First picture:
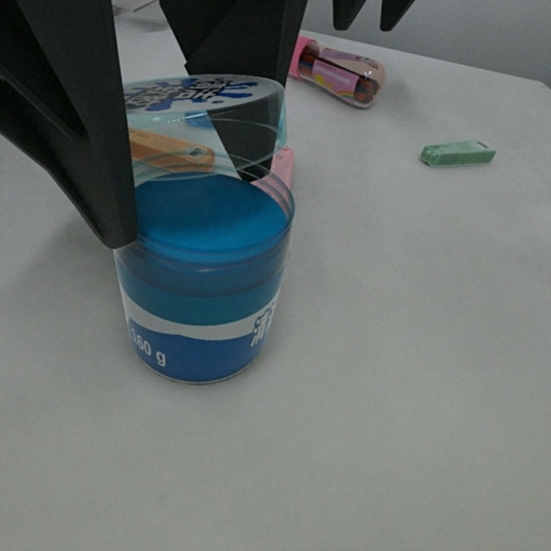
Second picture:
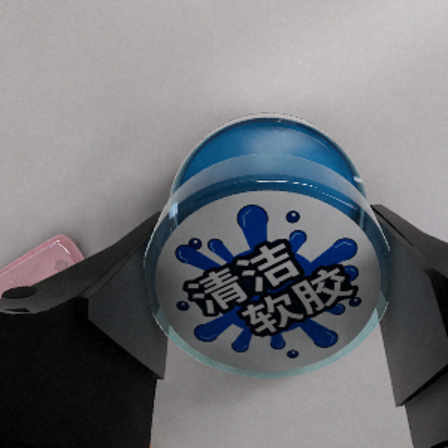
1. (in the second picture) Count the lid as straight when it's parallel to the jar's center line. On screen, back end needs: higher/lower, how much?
Higher, 14°

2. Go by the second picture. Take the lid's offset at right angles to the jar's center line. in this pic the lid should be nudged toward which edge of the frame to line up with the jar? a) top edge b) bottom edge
a

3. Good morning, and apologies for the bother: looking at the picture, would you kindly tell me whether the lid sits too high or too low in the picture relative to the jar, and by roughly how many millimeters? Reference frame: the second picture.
Too low, by 9.8 mm
